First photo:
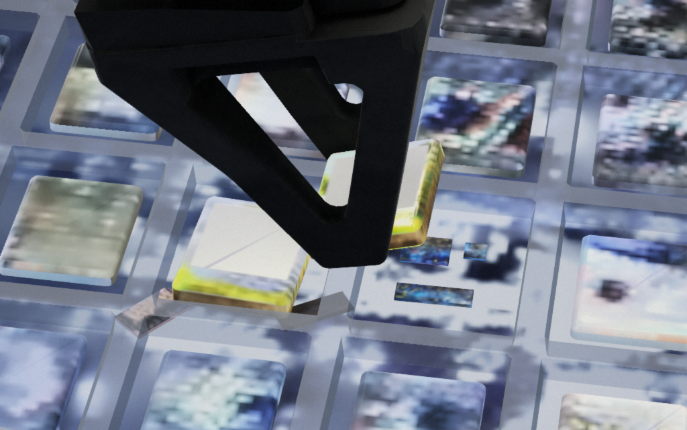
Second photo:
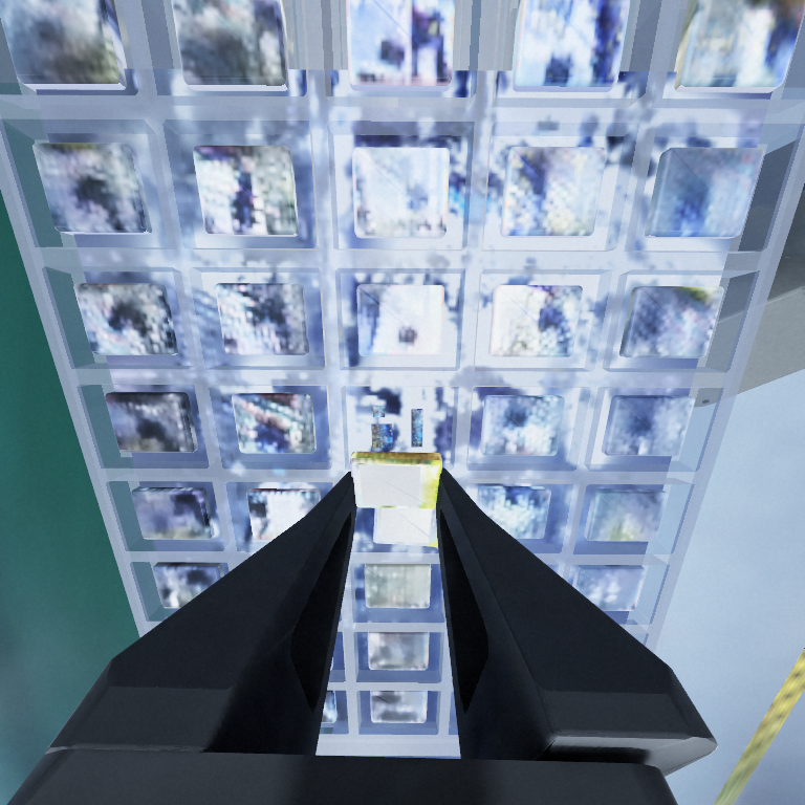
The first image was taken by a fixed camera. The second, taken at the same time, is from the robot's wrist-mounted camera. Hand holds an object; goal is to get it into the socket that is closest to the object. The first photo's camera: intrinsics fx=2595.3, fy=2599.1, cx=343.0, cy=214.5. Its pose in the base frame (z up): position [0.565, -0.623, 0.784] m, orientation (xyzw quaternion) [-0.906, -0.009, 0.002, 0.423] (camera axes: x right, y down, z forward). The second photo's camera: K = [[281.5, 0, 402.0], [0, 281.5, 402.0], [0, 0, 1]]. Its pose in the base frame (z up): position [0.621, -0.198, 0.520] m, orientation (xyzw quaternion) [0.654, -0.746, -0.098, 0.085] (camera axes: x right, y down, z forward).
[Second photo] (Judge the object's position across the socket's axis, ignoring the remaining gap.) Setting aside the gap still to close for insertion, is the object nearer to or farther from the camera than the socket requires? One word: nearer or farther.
farther
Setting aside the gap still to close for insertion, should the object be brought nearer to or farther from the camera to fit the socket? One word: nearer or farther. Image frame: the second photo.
nearer
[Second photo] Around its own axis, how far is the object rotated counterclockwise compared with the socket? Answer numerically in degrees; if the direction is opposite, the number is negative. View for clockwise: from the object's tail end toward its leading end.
0
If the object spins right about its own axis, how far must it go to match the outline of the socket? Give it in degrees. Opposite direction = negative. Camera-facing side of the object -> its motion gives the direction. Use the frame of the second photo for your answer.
0
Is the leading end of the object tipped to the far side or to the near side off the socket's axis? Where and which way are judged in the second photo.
near side
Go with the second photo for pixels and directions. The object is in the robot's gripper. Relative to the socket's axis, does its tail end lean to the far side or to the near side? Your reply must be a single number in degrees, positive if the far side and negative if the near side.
18
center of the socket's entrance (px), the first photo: (443, 257)
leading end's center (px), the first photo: (379, 207)
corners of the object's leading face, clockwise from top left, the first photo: (334, 170), (446, 154), (426, 247), (309, 263)
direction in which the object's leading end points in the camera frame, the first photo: [0.30, 0.77, 0.57]
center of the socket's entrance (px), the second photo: (399, 429)
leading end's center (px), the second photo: (396, 476)
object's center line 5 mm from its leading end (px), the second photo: (396, 486)
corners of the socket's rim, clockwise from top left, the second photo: (340, 385), (459, 386), (454, 470), (344, 469)
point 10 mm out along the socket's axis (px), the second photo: (399, 439)
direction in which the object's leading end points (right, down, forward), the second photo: [0.02, -0.54, 0.84]
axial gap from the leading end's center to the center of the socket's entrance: 11.3 mm
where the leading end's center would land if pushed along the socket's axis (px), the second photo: (397, 462)
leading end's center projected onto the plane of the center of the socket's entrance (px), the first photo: (378, 247)
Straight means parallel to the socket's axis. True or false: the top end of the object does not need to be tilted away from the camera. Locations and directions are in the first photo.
True
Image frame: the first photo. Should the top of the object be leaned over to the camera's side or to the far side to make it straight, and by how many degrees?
To the camera's side, 3 degrees.
